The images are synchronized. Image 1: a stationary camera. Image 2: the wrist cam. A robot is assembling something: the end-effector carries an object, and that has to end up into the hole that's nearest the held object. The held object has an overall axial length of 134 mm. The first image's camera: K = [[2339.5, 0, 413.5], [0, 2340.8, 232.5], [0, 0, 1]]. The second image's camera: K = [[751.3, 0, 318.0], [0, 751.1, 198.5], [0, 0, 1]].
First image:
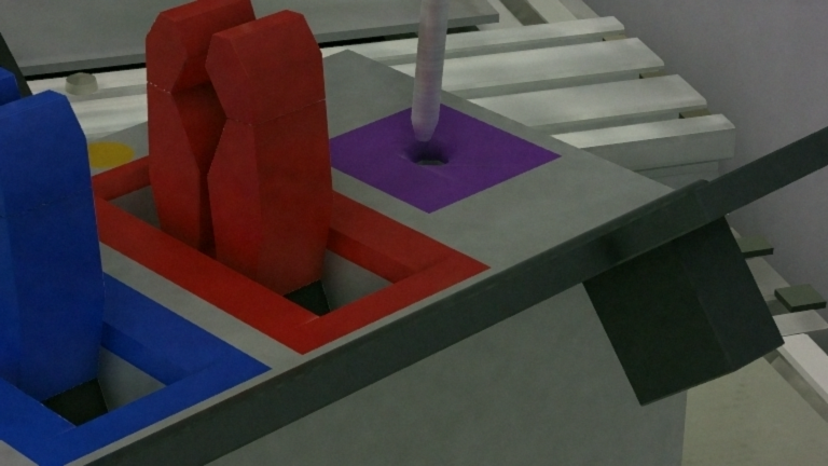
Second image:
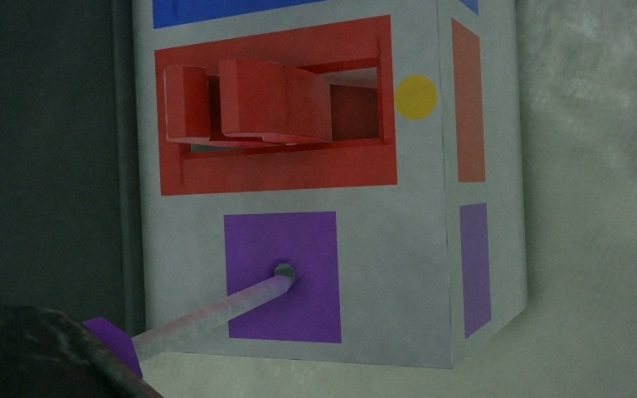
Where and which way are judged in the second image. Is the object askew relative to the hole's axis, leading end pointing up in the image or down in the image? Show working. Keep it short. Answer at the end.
Leading end at (287, 281)
50 mm back along its center line: (172, 333)
If it were straight, that would be at (171, 311)
The difference has a component of 22.2 px down in the image
At about 4.96 px/mm, that's 22.2 / 4.96 = 4.5 mm
Its tail end leans asin(4.5 / 50) = 5° that way, so its leading end points up in the image
Final answer: Up

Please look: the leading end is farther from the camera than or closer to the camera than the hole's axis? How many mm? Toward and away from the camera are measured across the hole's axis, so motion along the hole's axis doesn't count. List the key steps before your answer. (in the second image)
The second image: leading end at (287, 281), hole at (280, 277)
The first image: leading end at (422, 139), hole at (430, 153)
Let g be the gap along the axis, d the offset away from the second image's camera, and s the offset downward in the second image
s ≈ 1.5 mm
In the second image it looks -1.6 mm out along the axis: 0.49 g + 0.87 d - 0.01 s = -1.6
In the first image it looks 2.5 mm out along the axis: 0.9 g - 0.23 d + 0.37 s = 2.5
Solving: g = 1.5 mm, d = -2.7 mm
Final answer: Closer, 2.7 mm
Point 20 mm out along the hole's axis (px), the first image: (432, 52)
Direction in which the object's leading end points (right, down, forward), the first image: [-0.08, 0.91, 0.41]
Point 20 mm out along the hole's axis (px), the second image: (240, 286)
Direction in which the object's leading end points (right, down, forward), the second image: [0.43, -0.12, 0.90]
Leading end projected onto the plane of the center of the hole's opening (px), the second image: (290, 280)
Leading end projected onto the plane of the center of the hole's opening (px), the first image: (422, 147)

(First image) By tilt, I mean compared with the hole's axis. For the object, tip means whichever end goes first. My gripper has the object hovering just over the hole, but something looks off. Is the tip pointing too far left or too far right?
Too far left.

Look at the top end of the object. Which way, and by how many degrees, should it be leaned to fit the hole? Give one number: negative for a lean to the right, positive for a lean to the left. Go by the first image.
+4°
